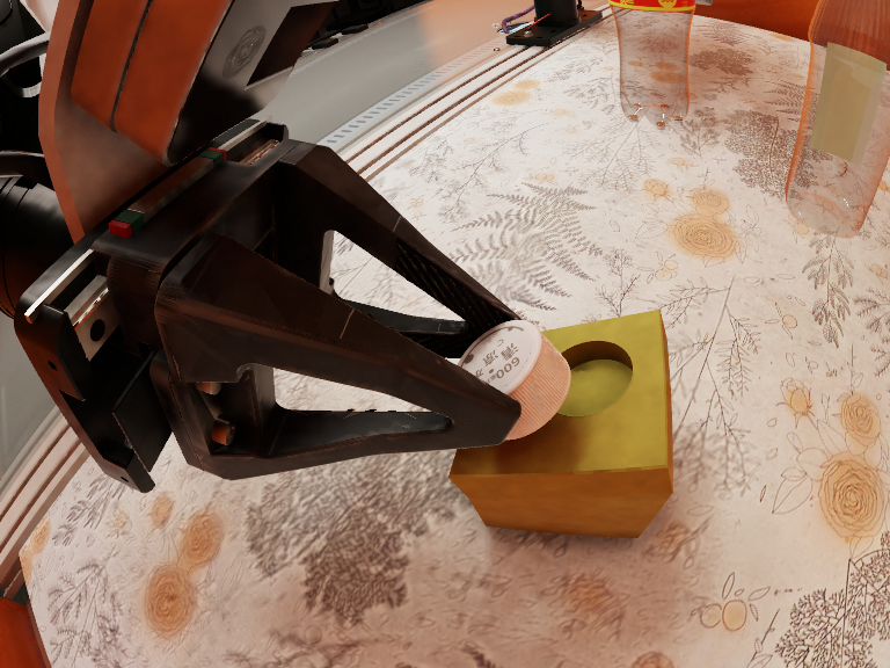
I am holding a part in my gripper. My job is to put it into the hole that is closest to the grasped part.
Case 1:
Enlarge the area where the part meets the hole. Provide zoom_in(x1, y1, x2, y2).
zoom_in(380, 260, 670, 550)
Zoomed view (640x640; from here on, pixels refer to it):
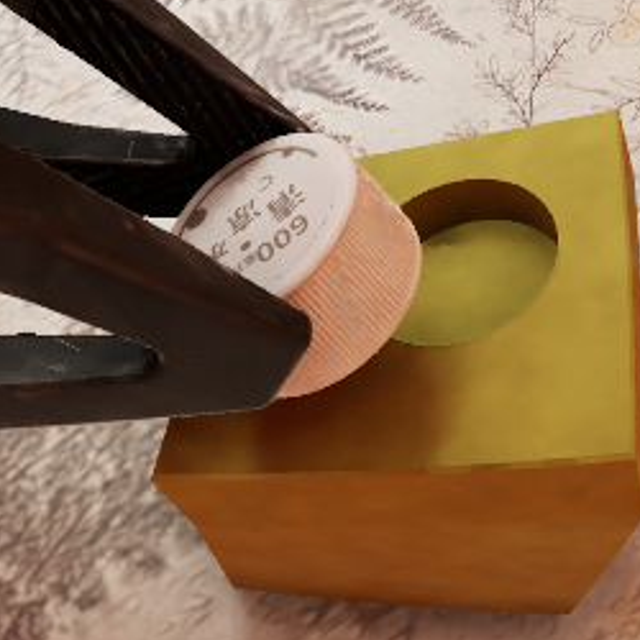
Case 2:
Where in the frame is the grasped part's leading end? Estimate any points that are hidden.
(318, 295)
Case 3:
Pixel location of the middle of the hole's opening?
(453, 257)
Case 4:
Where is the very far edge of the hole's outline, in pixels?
(416, 195)
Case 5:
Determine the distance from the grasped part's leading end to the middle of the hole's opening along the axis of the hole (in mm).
13.9 mm
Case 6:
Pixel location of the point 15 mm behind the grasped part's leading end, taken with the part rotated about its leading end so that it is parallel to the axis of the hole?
(270, 214)
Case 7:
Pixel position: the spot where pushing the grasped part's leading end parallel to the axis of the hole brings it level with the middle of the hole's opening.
(356, 359)
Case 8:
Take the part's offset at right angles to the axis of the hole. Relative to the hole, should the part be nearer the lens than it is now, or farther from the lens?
Farther
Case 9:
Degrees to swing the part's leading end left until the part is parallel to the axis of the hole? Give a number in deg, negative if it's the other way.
11
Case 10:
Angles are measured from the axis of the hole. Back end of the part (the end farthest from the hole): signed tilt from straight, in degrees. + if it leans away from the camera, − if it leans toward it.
3°
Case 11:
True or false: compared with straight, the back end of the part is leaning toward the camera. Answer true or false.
false
